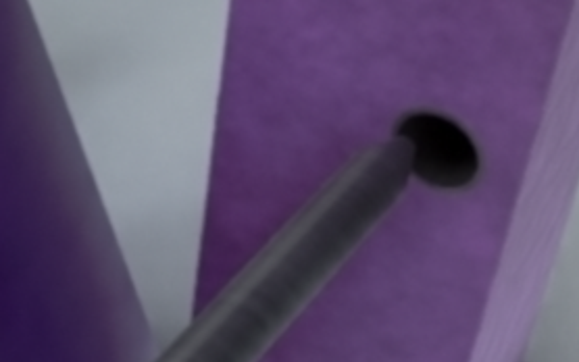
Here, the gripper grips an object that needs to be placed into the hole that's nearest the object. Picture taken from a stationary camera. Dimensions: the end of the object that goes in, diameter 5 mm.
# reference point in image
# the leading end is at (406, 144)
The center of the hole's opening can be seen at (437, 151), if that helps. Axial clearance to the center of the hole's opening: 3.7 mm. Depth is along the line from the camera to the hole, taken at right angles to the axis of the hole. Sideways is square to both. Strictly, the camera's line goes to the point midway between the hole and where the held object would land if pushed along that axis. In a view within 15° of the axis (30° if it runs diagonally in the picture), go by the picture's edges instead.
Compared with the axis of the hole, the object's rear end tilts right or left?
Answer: left
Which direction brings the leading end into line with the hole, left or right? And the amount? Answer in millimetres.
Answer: right, 2.3 mm
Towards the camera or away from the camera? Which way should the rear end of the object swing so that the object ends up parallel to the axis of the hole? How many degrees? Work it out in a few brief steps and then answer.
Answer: If it were straight, the object would be seen about 44° from end-on
It's seen about 42° from end-on
Its rear end leans 44 - 42 = 2° towards the camera, so its leading end points away from the camera
Answer: away, 2 deg
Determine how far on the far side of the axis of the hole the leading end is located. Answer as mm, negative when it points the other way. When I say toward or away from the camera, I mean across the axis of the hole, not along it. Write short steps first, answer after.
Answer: Leading end at (406, 144), hole at (437, 151)
Gap along the axis ≈ 3.7 mm
Pushed straight in, it lands at (426, 120)
Its miss has a component of 17.1 px towards the camera
Scale that way ≈ 8.65 px/mm
Offset = 17.1 / 8.65 = 2.0 mm
Answer: -2.0
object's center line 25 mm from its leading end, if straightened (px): (252, 331)
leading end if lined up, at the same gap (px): (418, 174)
